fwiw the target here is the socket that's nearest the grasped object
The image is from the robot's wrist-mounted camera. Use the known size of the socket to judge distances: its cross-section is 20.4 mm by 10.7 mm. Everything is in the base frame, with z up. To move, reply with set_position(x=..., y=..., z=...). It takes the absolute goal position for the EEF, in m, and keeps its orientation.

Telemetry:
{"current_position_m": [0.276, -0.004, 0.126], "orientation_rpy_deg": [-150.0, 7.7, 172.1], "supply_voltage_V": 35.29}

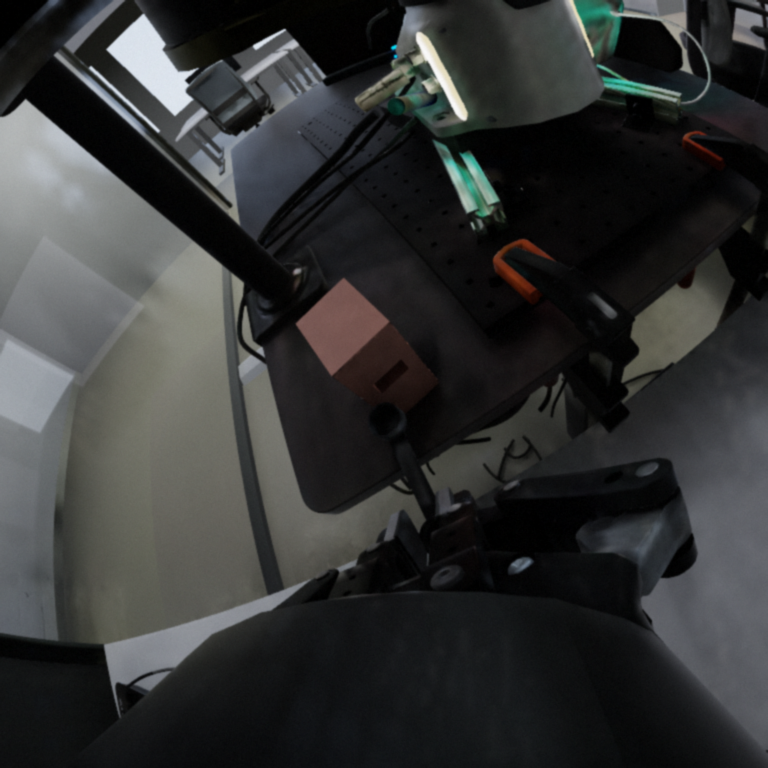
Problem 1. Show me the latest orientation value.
[-150.0, 7.7, 172.1]
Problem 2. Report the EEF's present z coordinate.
0.126
